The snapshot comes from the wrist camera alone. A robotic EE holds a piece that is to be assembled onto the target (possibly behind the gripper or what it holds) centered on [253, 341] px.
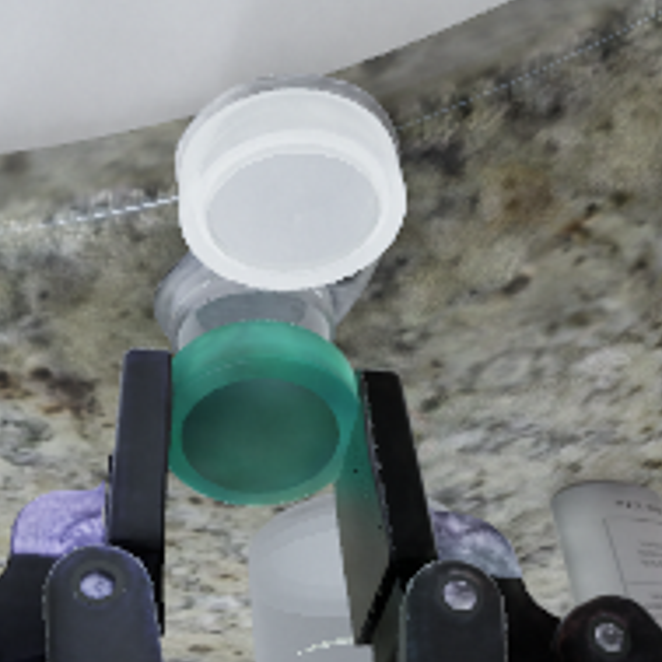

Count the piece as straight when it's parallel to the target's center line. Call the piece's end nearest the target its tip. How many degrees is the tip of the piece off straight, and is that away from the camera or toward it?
15°, away from the camera
